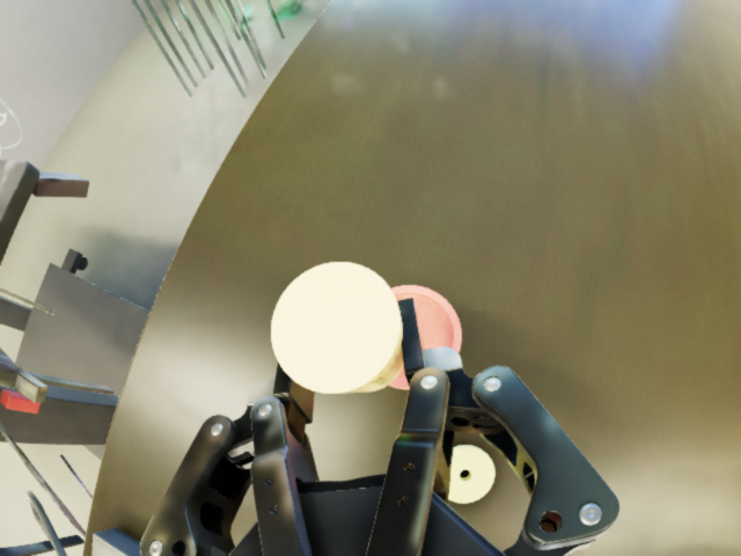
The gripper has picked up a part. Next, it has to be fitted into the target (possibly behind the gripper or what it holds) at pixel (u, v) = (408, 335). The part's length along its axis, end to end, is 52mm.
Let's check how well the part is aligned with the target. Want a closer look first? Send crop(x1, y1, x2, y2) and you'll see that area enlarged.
crop(210, 260, 460, 510)
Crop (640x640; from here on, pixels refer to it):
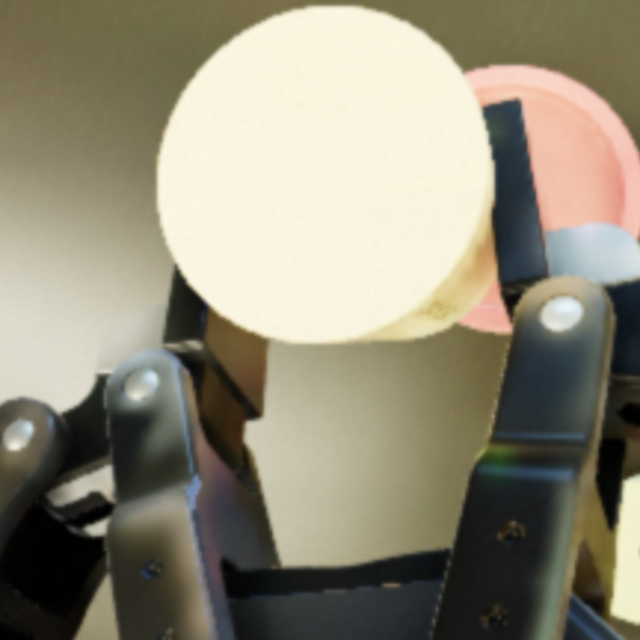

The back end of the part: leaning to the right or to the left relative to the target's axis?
left

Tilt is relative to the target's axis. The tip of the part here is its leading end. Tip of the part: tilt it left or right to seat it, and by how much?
Left by 4.6°

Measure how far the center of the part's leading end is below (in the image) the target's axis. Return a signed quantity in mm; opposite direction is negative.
10

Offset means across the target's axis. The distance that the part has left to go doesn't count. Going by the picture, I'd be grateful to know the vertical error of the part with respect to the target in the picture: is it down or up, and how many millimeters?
Down, 10 mm

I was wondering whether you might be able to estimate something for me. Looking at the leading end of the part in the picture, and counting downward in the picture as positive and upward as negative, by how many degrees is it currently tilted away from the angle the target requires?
+1.7°

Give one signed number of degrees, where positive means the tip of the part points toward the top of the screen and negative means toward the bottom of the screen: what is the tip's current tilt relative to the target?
-1.7
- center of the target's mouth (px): (509, 194)
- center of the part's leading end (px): (402, 236)
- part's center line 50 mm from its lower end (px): (318, 171)
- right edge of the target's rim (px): (625, 189)
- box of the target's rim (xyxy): [395, 84, 624, 309]
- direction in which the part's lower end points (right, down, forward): [0.21, 0.35, 0.91]

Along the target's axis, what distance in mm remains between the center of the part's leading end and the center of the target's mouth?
Can't tell exactly when looking along the axis: roughly 9 to 30 mm. A side view would help.
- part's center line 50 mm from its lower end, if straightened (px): (347, 180)
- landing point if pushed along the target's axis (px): (414, 248)
